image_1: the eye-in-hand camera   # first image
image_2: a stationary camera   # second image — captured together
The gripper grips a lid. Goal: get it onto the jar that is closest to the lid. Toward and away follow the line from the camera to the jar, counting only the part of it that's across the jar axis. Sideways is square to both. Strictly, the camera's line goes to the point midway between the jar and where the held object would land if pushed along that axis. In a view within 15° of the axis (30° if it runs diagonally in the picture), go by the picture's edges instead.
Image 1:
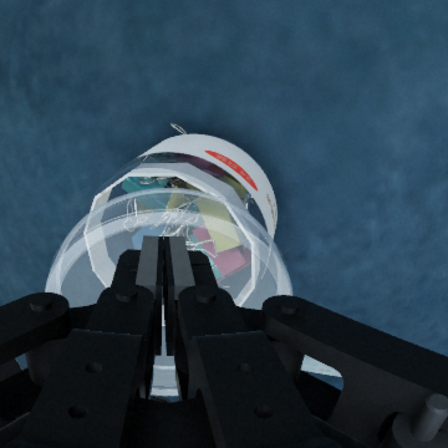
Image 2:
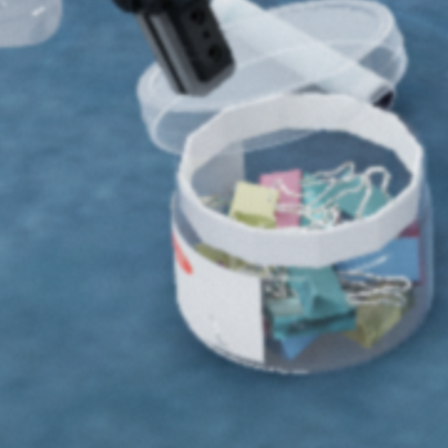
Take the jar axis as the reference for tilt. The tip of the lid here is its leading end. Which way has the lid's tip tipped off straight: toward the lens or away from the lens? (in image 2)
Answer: Toward the lens, by 15°.
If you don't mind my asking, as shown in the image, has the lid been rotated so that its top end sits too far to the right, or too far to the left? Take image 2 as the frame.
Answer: Its top end sits 14° too far to the left.
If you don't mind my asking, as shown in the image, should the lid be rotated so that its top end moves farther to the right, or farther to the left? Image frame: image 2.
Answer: Its top end should move 14° farther to the right.
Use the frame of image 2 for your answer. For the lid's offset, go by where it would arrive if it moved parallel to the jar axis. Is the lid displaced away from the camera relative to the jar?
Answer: Yes
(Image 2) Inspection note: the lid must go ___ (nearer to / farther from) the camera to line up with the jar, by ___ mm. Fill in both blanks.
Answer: Nearer to, 9.4 mm
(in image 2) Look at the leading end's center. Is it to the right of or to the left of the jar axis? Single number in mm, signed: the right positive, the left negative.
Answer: -7.0
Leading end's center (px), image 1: (168, 294)
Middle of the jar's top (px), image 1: (163, 259)
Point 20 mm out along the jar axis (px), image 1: (147, 282)
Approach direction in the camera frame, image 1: [0.34, -0.34, 0.88]
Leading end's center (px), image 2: (279, 97)
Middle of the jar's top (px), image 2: (300, 161)
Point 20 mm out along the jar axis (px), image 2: (298, 118)
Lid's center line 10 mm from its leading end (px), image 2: (271, 73)
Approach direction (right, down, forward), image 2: [-0.02, 0.81, 0.58]
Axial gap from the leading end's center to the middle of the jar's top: 23.6 mm
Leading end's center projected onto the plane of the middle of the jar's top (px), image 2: (281, 147)
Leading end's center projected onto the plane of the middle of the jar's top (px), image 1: (185, 266)
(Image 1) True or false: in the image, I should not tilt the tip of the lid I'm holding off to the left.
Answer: True
